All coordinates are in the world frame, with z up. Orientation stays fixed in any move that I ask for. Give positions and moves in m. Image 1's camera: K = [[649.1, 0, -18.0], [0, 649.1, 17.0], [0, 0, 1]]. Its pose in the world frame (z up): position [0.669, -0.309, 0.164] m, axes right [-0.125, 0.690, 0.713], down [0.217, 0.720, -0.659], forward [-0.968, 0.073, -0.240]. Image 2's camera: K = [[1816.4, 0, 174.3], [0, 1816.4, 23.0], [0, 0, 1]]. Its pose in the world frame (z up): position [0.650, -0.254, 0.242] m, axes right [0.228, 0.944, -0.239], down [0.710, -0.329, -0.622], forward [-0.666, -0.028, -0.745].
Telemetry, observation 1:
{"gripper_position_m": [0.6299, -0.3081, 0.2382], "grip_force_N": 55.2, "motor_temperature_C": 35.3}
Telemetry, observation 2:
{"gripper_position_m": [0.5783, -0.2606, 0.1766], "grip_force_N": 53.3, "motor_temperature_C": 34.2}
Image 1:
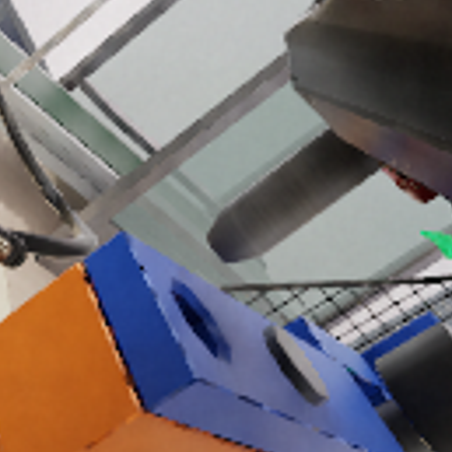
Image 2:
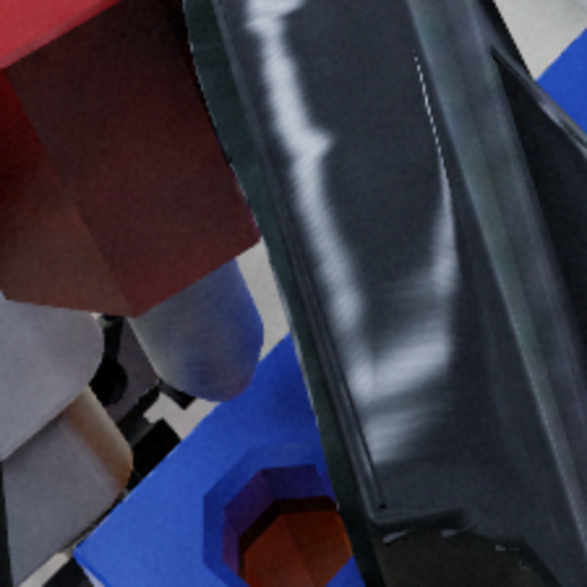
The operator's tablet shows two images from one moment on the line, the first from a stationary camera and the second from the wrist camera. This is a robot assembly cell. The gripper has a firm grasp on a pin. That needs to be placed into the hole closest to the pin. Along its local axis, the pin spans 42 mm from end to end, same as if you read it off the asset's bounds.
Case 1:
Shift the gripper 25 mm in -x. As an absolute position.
[0.5533, -0.2606, 0.1766]
